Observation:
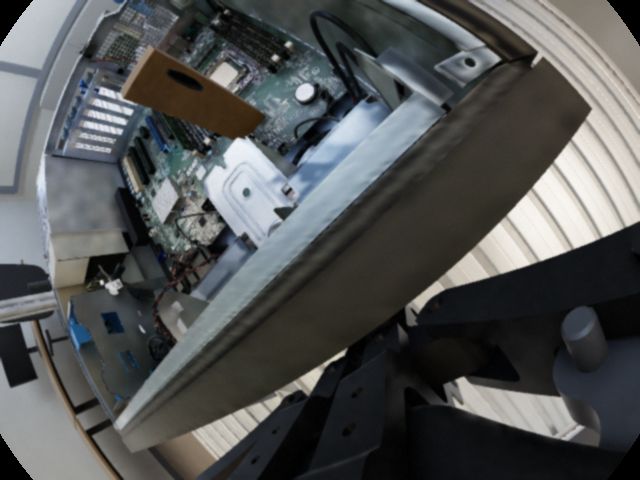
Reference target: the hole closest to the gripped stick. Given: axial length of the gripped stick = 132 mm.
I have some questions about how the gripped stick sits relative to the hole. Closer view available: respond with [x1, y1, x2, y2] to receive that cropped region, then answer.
[130, 50, 330, 250]
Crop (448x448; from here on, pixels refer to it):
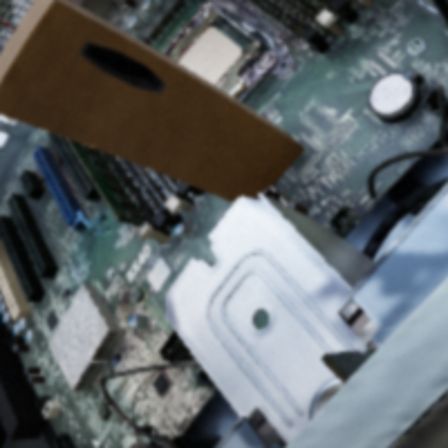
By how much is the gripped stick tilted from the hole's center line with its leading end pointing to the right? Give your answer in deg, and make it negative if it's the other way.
-3
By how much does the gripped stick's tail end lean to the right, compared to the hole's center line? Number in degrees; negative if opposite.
3
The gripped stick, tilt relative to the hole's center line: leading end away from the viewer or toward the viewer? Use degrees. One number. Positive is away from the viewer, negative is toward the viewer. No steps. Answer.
-7
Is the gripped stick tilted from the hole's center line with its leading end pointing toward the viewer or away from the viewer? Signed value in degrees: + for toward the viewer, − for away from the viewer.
7
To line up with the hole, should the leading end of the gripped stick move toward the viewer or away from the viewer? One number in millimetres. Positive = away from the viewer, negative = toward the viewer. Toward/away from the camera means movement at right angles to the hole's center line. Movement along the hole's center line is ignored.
-0.5
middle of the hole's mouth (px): (125, 68)
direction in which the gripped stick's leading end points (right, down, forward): [-0.69, -0.72, 0.06]
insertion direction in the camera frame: [-0.64, -0.74, 0.19]
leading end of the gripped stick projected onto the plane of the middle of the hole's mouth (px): (116, 77)
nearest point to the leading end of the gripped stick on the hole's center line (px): (365, 340)
